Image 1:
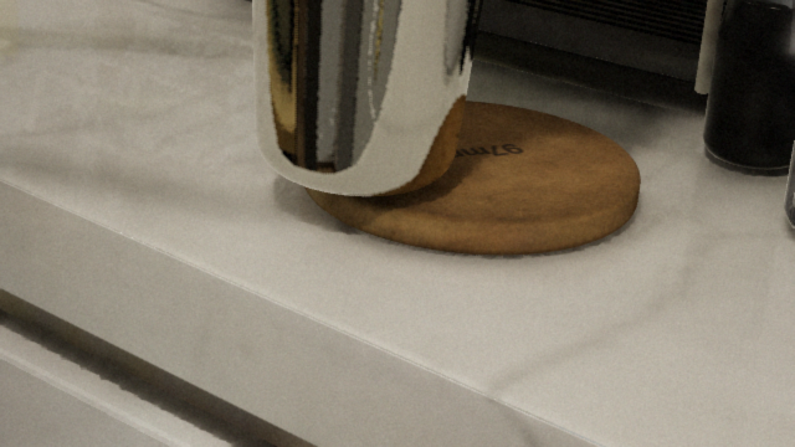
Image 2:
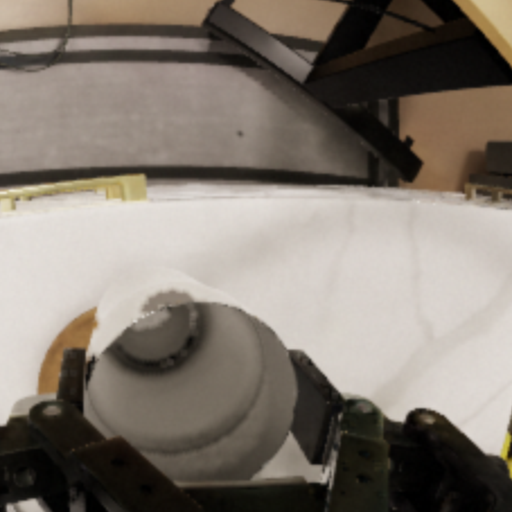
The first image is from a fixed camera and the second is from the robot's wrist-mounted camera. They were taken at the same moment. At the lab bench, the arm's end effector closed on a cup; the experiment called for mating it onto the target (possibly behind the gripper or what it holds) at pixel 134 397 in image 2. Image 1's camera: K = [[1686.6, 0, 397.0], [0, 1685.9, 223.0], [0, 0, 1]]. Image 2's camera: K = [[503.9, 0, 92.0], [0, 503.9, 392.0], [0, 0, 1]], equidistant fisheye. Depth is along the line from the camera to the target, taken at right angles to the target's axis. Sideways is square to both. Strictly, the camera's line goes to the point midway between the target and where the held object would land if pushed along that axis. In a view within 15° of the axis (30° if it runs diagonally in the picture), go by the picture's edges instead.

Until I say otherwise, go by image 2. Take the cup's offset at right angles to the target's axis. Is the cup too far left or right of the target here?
right
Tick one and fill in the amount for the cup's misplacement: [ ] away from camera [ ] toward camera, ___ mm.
Toward camera, 36.1 mm
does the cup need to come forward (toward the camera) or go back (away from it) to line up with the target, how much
back, 36.1 mm
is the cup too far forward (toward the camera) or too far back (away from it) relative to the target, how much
too far forward, 36.1 mm
